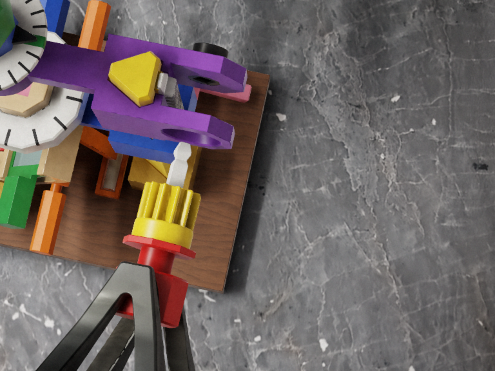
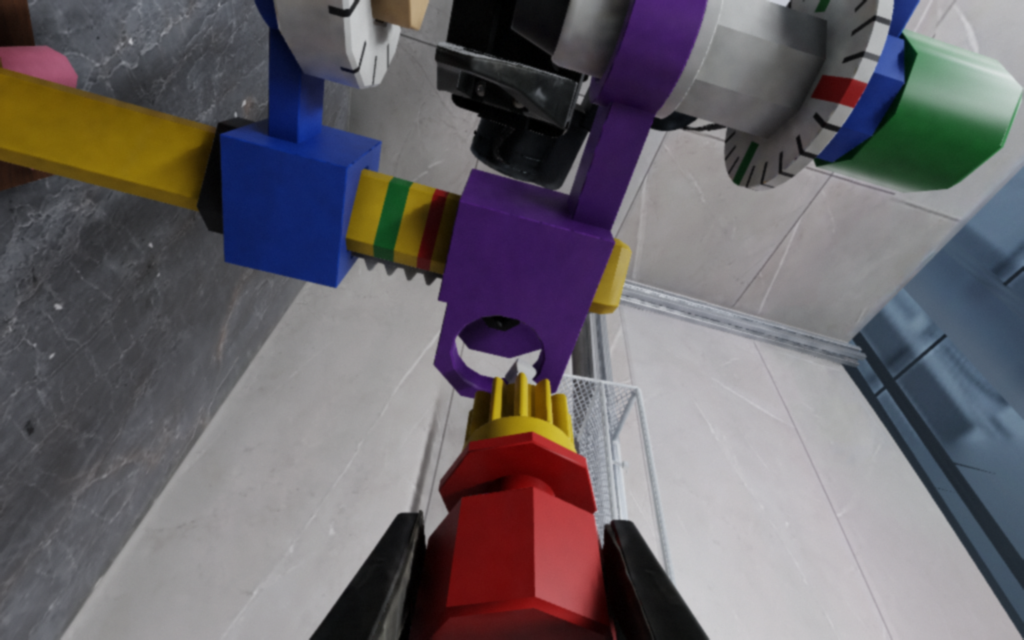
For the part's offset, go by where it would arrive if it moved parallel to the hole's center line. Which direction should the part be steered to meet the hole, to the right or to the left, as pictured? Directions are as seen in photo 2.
It should be steered to the left.
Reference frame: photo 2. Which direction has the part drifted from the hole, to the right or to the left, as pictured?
It has drifted to the right.
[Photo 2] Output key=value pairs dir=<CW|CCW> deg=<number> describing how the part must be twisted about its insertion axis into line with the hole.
dir=CW deg=15
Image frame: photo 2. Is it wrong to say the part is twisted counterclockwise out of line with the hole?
No
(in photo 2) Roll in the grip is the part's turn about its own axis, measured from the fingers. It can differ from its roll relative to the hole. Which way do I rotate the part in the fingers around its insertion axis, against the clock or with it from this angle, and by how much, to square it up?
Against the clock, 31°
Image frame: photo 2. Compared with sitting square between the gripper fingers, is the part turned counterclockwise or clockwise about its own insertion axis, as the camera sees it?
Clockwise
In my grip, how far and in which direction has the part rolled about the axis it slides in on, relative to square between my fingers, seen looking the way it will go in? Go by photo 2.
31° clockwise
